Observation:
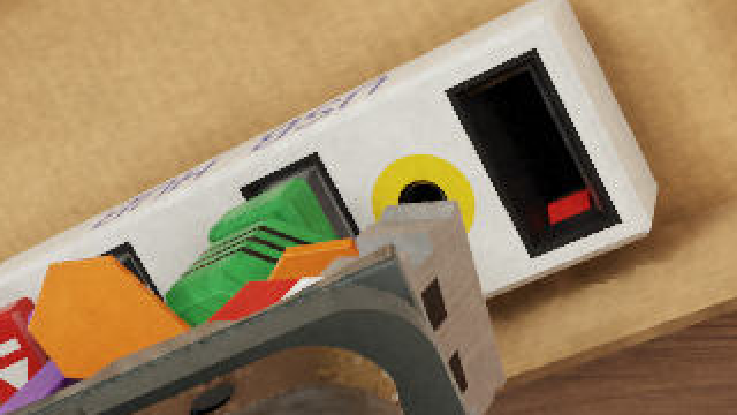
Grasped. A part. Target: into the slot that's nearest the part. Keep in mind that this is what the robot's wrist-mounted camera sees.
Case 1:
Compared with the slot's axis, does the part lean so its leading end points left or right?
Right
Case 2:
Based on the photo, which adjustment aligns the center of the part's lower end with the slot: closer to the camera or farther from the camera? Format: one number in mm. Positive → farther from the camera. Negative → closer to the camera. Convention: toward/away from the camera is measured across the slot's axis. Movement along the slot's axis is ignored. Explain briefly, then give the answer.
Leading end at [451, 289], slot at [533, 156]
Gap along the axis ≈ 78.5 mm
Pushed straight in, it lands at [518, 149]
Its miss has a component of 0.9 px closer to the camera
Scale that way ≈ 4.39 px/mm
Offset = 0.9 / 4.39 = 0.2 mm
So: +0.2
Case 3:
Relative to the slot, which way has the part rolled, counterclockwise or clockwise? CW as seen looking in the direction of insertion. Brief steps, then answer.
Across its leading end, its midline runs from [426, 198] to [475, 375]
Matched to the slot, that would run from [405, 203] to [496, 372]
So it's rolled about 14° clockwise
So: Clockwise
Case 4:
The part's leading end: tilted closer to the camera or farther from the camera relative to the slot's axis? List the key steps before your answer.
If it were straight, the part would be seen about 26° from end-on
It's seen about 37° from end-on
Its rear end leans 37 - 26 = 11° farther from the camera, so its leading end points closer to the camera
So: Closer
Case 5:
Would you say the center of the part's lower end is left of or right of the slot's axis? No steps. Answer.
Left
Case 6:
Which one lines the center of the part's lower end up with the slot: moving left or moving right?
Right
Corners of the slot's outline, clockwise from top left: [455, 94], [531, 59], [610, 218], [535, 248]
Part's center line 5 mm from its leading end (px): [440, 303]
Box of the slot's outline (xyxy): [455, 59, 610, 248]
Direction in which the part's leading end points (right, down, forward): [0.47, -0.46, 0.75]
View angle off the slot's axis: 19°
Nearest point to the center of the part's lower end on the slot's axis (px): [471, 299]
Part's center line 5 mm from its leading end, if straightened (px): [446, 301]
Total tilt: 14°
